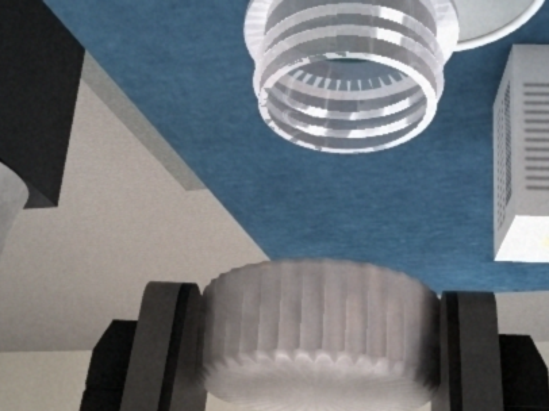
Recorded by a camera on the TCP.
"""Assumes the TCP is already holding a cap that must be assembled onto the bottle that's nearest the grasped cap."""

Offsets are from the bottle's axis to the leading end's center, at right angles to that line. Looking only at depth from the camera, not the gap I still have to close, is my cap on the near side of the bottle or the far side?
It's on the near side.

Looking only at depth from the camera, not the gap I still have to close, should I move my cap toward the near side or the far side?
Toward the far side.

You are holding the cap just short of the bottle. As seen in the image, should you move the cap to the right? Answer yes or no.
Yes

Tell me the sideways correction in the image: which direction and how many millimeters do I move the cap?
Right, 2.2 mm
